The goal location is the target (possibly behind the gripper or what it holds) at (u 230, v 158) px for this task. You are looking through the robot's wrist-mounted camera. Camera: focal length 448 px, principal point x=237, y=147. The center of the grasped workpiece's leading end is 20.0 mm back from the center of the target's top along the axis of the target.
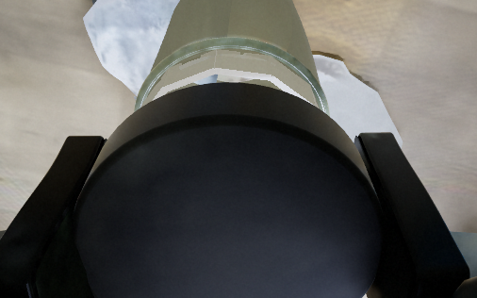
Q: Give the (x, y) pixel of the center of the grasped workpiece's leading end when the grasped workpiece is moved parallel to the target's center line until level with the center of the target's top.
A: x=233, y=146
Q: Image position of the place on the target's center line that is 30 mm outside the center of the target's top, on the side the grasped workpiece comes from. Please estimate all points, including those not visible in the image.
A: x=224, y=262
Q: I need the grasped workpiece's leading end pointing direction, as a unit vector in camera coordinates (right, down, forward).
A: [0.00, -0.49, 0.87]
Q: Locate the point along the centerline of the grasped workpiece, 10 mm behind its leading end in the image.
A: x=229, y=244
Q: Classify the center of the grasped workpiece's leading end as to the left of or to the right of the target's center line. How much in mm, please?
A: right, 0.6 mm
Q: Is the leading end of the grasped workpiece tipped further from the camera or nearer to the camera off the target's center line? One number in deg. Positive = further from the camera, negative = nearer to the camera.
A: 6
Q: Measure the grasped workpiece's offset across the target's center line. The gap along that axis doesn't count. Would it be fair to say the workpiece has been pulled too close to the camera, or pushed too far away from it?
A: pulled
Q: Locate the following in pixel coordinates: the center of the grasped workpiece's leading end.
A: x=230, y=208
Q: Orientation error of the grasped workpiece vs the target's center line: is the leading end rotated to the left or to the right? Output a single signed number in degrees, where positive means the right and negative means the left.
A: -1
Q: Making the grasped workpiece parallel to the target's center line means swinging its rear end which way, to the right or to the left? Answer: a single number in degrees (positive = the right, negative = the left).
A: -1
